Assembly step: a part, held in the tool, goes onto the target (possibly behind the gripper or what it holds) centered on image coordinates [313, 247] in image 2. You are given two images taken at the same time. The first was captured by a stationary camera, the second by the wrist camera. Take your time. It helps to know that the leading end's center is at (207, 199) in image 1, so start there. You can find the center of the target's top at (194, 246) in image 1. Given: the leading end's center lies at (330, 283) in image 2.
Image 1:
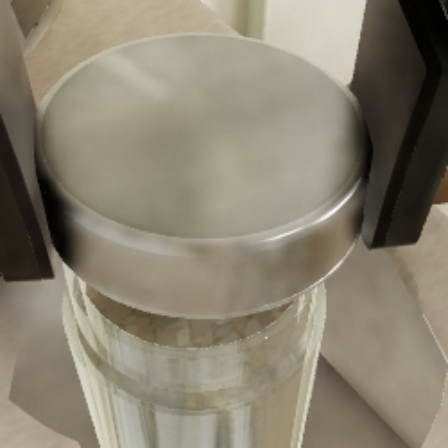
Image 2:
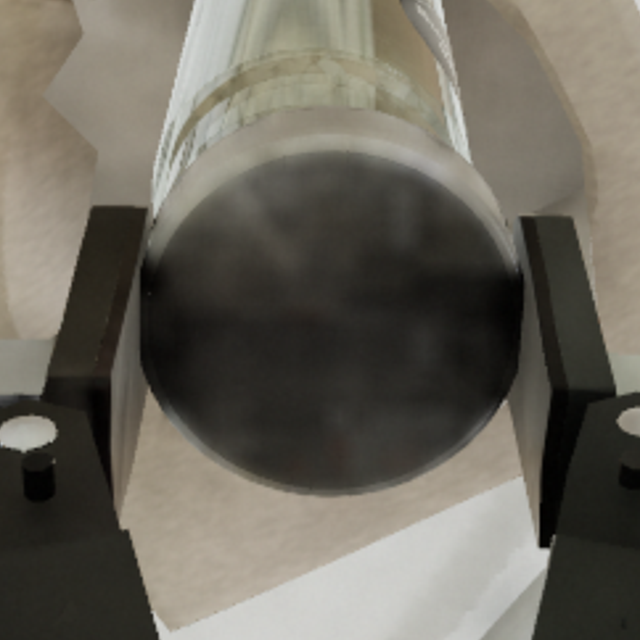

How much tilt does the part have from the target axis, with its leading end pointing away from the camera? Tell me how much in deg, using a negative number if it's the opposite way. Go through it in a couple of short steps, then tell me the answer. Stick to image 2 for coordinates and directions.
If it were straight, the part would be seen about 29° from end-on
It's seen about 22° from end-on
Its tail end leans 29 - 22 = 7° towards the camera, so its leading end points away from the camera
So: 7
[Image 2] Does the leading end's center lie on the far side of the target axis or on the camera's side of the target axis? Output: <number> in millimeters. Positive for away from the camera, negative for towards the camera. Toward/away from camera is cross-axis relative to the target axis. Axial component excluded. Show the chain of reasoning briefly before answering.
Image 2: leading end at (330, 283), target at (313, 247)
Image 1: leading end at (207, 199), target at (194, 246)
Let g be the gap along the axis, d the offset away from image 2's camera, and s the offset to the right in image 2
s ≈ 2.2 mm
In image 2 it looks 4.4 mm out along the axis: 0.47 g + 0.88 d - 0.01 s = 4.4
In image 1 it looks 6.6 mm out along the axis: 0.6 g - 0.8 d + 0.07 s = 6.6
Solving: g = 10.2 mm, d = -0.4 mm
So: -0.4
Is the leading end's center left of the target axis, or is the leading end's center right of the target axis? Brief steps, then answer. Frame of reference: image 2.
Leading end at (330, 283), target at (313, 247)
Gap along the axis ≈ 10.2 mm
Pushed straight on, it lands at (330, 244)
Its miss has a component of 17.5 px right
Scale that way ≈ 7.96 px/mm
Offset = 17.5 / 7.96 = 2.2 mm
So: Right
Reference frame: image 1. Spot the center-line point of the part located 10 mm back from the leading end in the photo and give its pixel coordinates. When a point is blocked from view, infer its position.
(205, 143)
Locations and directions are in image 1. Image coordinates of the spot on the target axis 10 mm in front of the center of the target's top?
(192, 204)
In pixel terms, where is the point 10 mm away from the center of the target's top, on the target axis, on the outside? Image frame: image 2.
(311, 285)
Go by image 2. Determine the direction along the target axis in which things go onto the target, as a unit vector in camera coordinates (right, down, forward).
[-0.02, -0.43, 0.90]
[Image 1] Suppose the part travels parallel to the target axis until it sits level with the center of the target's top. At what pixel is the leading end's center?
(208, 242)
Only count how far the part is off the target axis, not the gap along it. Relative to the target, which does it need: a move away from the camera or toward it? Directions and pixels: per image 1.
toward
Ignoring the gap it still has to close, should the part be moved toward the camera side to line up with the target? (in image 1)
Yes
